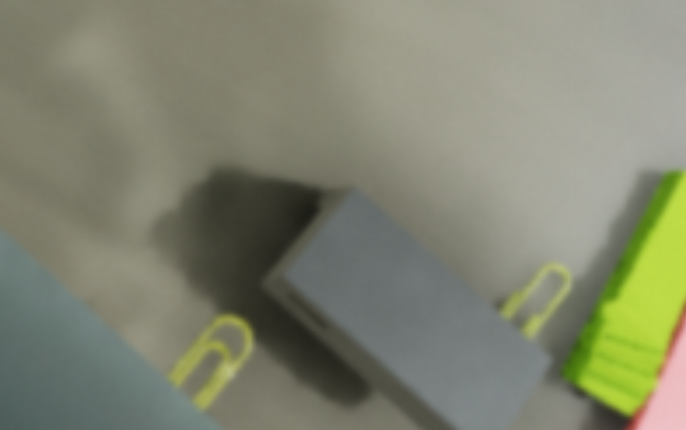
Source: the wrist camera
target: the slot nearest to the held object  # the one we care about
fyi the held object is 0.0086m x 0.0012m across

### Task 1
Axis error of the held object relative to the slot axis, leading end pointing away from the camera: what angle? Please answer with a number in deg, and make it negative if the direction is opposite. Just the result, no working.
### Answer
-6

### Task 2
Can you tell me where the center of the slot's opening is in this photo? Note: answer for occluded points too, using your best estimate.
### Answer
(307, 311)

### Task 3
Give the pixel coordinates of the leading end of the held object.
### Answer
(244, 320)

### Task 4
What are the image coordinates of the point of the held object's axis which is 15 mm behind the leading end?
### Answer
(188, 388)

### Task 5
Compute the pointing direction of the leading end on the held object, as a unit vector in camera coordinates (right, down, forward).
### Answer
[0.65, -0.72, 0.23]

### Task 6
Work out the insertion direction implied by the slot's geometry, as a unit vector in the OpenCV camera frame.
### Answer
[0.64, -0.69, 0.34]

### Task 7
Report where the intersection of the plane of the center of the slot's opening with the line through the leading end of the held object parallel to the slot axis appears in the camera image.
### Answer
(273, 284)

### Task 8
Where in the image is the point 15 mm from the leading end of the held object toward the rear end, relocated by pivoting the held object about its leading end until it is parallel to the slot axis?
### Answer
(189, 388)
